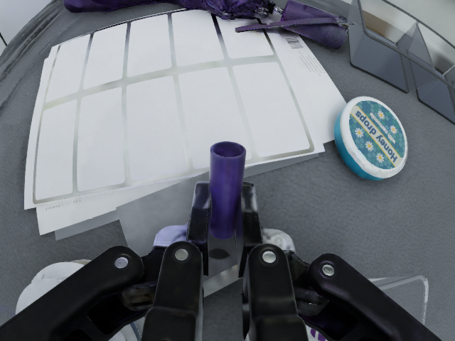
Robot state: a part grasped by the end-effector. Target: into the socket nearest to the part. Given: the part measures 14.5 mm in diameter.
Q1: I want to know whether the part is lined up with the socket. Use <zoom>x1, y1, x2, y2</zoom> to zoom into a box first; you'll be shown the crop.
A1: <zoom>150, 110, 340, 300</zoom>
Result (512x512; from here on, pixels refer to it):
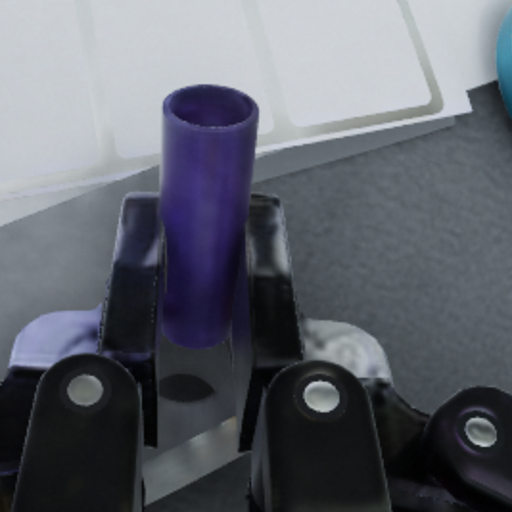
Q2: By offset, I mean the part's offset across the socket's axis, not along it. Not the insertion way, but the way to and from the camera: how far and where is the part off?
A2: 7 mm too far from the camera
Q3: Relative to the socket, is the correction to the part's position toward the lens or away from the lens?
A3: Toward the lens
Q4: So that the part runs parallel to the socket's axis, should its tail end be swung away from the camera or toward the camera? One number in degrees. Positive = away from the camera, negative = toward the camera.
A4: -14
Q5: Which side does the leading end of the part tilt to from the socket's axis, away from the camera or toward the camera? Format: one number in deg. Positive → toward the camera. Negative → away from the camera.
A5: 14
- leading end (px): (196, 320)
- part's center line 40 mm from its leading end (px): (208, 136)
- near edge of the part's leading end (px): (194, 349)
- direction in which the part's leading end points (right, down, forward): [-0.06, 0.83, 0.55]
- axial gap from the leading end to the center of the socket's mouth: 3 mm
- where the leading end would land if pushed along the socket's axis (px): (195, 327)
